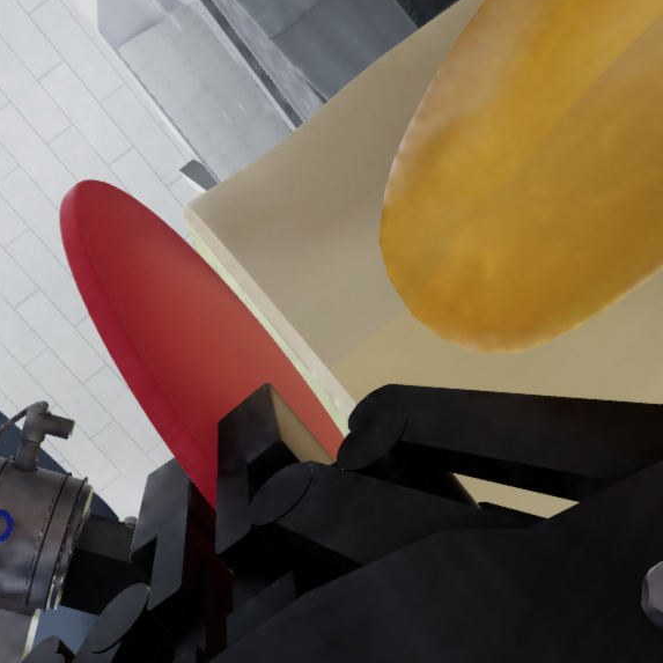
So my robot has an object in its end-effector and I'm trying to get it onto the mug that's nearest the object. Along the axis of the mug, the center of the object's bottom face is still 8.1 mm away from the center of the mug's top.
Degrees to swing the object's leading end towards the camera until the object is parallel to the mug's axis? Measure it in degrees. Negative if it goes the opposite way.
-8

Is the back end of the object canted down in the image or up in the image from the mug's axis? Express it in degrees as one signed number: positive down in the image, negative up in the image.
-2

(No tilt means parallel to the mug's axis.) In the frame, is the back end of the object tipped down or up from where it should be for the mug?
up
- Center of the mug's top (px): (352, 425)
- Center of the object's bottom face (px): (257, 384)
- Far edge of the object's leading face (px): (296, 368)
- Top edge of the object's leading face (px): (110, 182)
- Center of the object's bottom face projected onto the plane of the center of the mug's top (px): (295, 353)
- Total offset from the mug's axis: 15 mm
